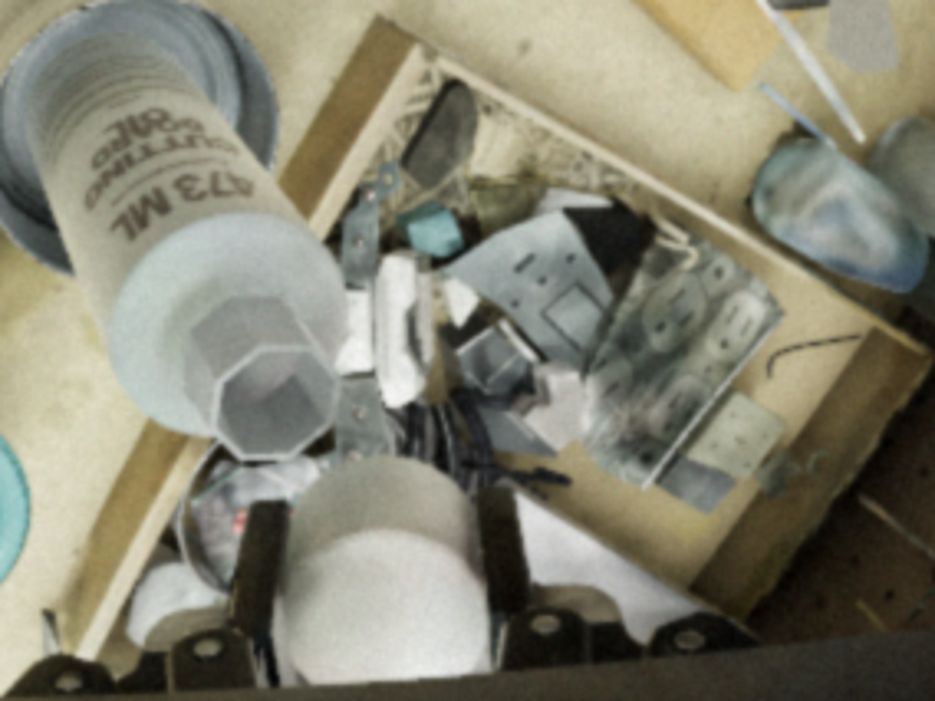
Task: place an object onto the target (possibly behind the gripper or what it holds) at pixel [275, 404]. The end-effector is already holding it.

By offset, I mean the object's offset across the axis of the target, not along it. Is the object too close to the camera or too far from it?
Too far
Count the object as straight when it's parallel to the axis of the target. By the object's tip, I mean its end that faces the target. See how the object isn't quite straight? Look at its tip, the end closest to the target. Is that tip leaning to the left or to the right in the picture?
Right
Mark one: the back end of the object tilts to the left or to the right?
left
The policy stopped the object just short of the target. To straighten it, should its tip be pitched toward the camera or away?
Its tip should be pitched toward the camera.
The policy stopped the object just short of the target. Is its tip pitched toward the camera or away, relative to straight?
Its tip is pitched away from the camera.
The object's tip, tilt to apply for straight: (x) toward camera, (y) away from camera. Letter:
x
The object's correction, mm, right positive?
-4 mm
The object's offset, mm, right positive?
4 mm
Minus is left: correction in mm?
-4 mm
